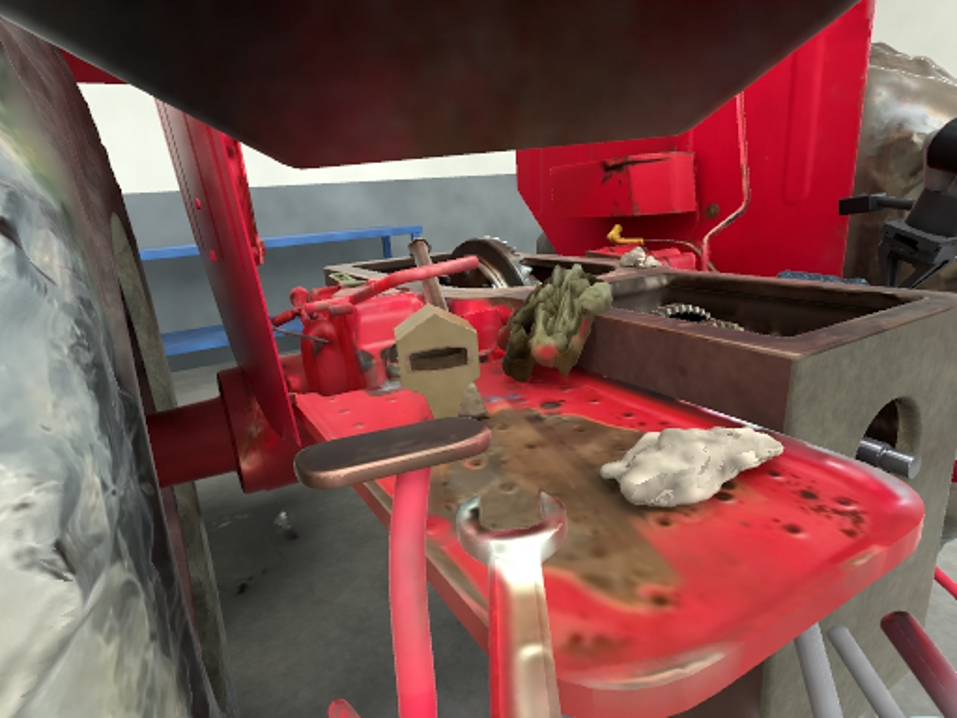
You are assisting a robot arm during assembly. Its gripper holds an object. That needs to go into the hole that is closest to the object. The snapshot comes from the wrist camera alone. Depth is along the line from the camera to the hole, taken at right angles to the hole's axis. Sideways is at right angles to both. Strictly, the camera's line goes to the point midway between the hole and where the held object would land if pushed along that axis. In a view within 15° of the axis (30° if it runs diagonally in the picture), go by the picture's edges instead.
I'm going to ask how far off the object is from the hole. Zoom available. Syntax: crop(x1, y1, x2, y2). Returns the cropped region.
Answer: crop(270, 128, 860, 718)
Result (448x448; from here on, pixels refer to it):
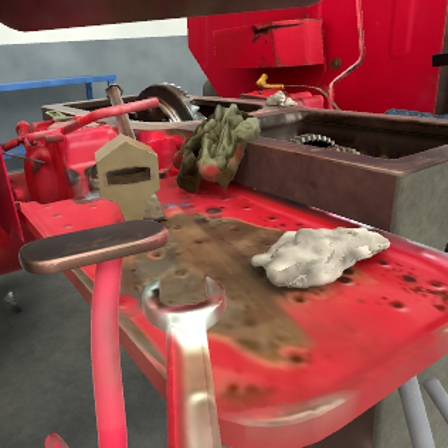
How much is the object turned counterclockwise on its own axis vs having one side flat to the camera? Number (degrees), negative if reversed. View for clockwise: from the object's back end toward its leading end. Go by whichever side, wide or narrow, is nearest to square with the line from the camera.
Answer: 1
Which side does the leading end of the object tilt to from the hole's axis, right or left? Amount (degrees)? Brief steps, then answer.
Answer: Leading end at [182, 281]
50 mm back along its center line: [188, 361]
If it were straight, that would be at [216, 355]
The difference has a component of 28.8 px left
At about 2.96 px/mm, that's 28.8 / 2.96 = 9.7 mm
Its back end leans asin(9.7 / 50) = 11° that way, so its leading end points right
Final answer: 11° right
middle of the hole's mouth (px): [128, 176]
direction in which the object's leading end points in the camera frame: [0.02, -0.30, 0.95]
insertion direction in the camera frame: [-0.18, -0.26, 0.95]
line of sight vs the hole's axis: 16°
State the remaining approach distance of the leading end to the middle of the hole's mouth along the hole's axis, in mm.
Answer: Can't tell exactly from this far: roughly 182 to 221 mm. A closer look would settle it.
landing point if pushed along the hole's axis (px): [131, 171]
